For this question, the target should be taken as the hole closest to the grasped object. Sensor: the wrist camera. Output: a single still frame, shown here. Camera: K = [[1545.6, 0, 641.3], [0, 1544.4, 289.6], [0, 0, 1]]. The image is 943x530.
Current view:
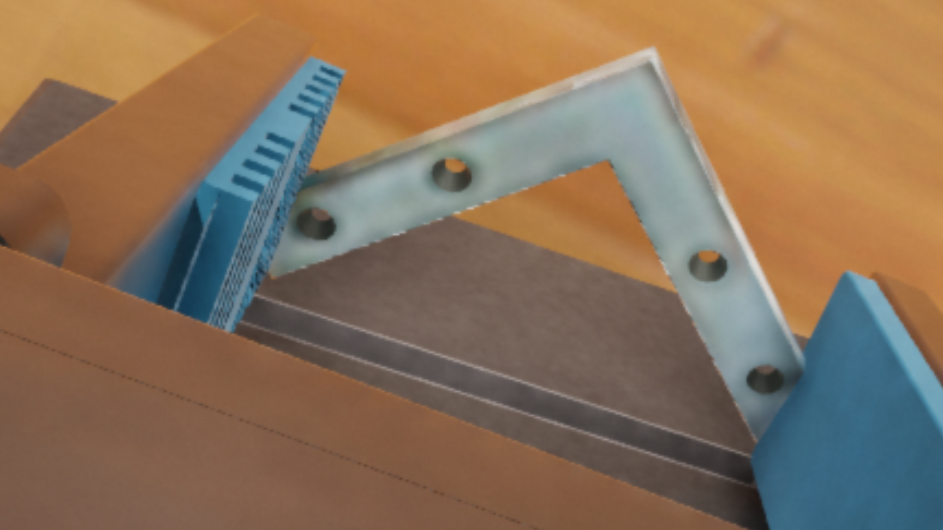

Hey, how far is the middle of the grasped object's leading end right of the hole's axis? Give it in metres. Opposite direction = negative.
-0.0003
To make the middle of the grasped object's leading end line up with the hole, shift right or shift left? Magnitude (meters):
0.0003 m right
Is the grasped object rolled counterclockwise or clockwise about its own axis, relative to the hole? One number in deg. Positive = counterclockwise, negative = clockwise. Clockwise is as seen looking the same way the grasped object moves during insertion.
-1
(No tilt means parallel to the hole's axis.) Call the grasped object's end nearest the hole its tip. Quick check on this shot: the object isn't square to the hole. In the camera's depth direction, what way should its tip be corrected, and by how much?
Toward the camera, 5°
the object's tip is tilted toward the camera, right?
no
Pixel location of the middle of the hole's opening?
(510, 392)
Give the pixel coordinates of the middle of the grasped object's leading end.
(521, 358)
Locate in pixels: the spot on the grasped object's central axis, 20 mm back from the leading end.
(591, 194)
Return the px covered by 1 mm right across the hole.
10.4
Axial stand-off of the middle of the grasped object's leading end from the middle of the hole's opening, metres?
0.0043 m
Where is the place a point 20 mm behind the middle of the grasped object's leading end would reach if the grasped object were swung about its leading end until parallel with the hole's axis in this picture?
(594, 186)
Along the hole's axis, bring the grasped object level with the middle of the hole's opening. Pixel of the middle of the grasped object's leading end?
(506, 392)
